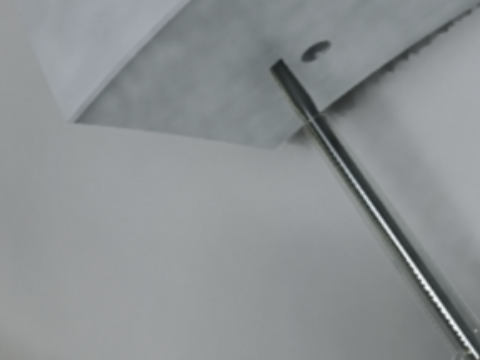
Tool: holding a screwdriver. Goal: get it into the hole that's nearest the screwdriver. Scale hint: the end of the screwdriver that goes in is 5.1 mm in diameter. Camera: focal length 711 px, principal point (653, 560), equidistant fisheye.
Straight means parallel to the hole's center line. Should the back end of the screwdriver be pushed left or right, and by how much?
Left, 2.8°
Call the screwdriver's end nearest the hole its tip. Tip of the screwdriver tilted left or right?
Left
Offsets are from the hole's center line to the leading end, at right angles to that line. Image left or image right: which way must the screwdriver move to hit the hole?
Image right
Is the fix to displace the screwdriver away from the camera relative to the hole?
Yes
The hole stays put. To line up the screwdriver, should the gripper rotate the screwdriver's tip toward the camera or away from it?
Rotate the tip 3.7° away from the camera.
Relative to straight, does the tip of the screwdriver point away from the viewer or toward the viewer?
toward
